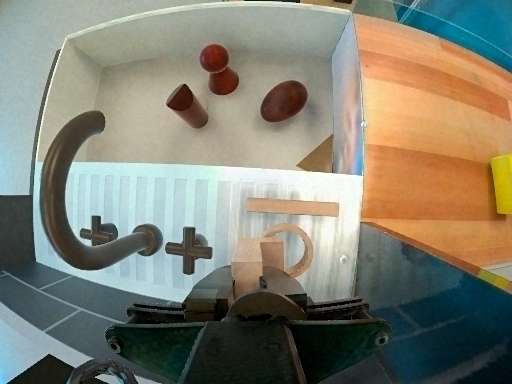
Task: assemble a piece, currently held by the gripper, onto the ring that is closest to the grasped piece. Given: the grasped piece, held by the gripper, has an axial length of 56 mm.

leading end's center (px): [260, 257]
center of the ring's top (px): [285, 253]
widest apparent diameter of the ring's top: 57 px
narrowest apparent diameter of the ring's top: 54 px
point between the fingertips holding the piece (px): [249, 287]
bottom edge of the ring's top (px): [285, 279]
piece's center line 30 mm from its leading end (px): [261, 271]
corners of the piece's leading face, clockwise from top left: [237, 238], [281, 236], [281, 274], [239, 276]
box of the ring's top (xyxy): [257, 225, 313, 279]
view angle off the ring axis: 15°
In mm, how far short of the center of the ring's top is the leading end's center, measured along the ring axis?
Hard to tell from nearly end-on: about 0 to 15 mm. A look from the side would help.
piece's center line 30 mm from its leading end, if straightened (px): [258, 270]
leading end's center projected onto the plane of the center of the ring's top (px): [260, 256]
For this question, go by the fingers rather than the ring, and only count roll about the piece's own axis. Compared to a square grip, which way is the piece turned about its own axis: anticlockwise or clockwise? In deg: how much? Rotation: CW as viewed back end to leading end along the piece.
0°
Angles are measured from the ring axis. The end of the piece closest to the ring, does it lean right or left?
It leans left.
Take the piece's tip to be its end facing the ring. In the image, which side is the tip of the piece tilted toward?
Left
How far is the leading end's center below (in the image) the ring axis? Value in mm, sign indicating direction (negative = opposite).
2.3
